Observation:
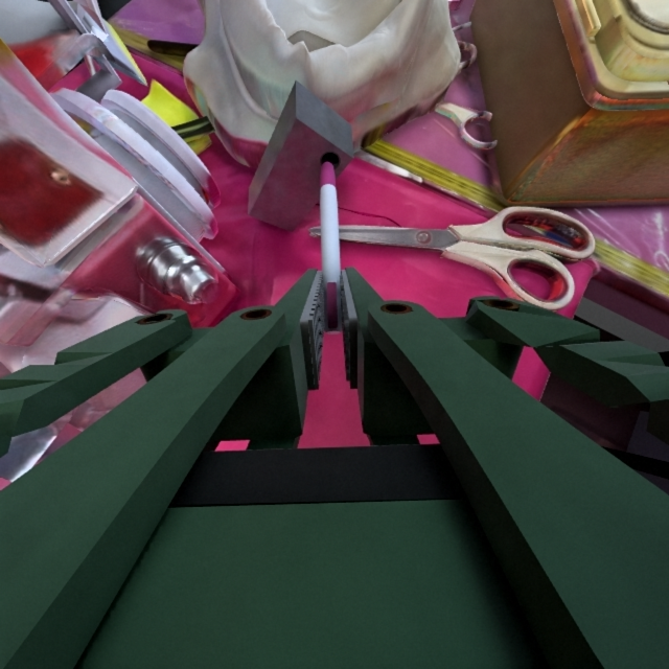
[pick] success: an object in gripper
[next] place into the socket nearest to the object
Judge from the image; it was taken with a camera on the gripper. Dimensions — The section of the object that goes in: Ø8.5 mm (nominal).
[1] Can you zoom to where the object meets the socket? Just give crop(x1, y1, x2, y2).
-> crop(270, 120, 380, 230)
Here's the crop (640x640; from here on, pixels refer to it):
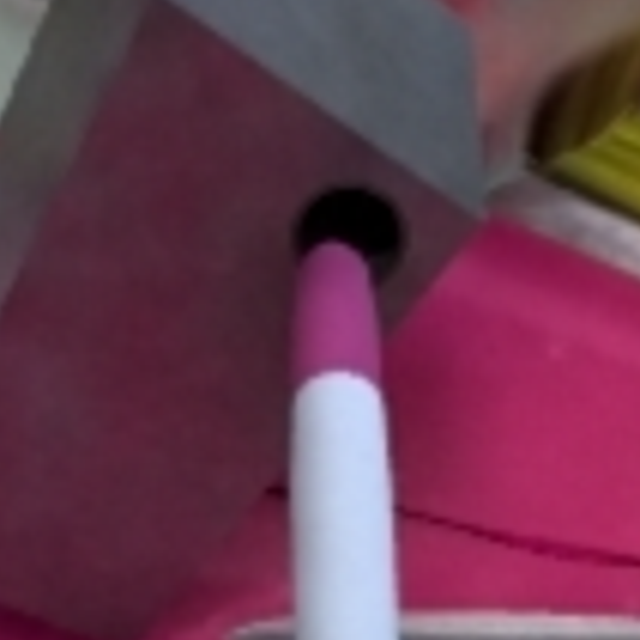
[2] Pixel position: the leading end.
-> (332, 261)
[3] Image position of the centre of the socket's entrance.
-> (349, 240)
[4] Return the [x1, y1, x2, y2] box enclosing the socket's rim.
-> [297, 188, 401, 288]
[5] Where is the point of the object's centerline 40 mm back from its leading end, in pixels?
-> (346, 628)
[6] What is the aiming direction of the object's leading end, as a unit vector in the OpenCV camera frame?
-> [-0.04, -0.98, 0.21]
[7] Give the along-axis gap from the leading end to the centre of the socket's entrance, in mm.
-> 3 mm
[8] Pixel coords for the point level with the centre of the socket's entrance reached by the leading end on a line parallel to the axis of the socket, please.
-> (331, 238)
